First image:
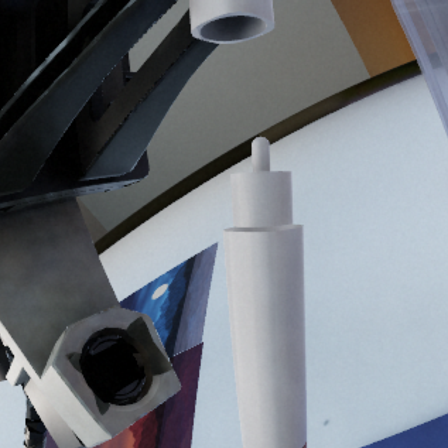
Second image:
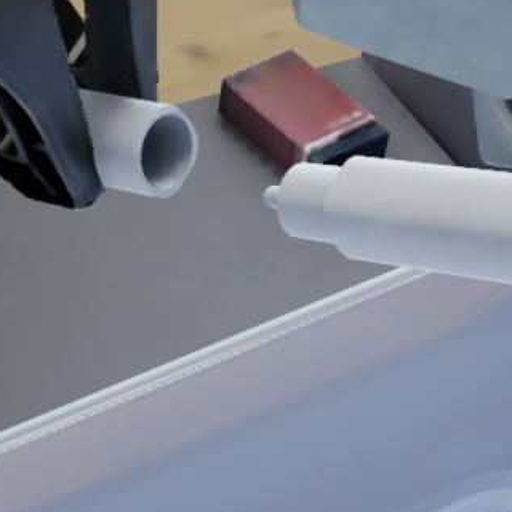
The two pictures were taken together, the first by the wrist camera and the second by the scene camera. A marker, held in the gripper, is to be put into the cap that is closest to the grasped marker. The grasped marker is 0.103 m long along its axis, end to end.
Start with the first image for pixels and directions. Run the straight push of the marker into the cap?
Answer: Not yet. Tilt the marker's tail end 4 degrees right, pivoting on its leading end. Shift the marker 2.7 mm left and 1.7 mm closer to the camera. Then push it straight in.
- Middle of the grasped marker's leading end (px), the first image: (260, 136)
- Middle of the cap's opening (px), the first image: (233, 29)
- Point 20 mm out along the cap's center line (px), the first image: (243, 137)
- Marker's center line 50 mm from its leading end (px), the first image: (272, 401)
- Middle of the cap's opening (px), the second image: (166, 152)
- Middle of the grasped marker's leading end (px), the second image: (266, 195)
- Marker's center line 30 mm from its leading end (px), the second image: (443, 219)
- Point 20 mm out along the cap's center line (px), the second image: (272, 173)
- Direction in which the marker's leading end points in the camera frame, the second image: [-0.73, -0.12, 0.67]
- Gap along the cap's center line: 20.0 mm
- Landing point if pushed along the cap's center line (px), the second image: (160, 173)
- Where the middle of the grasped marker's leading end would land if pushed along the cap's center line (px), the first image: (249, 31)
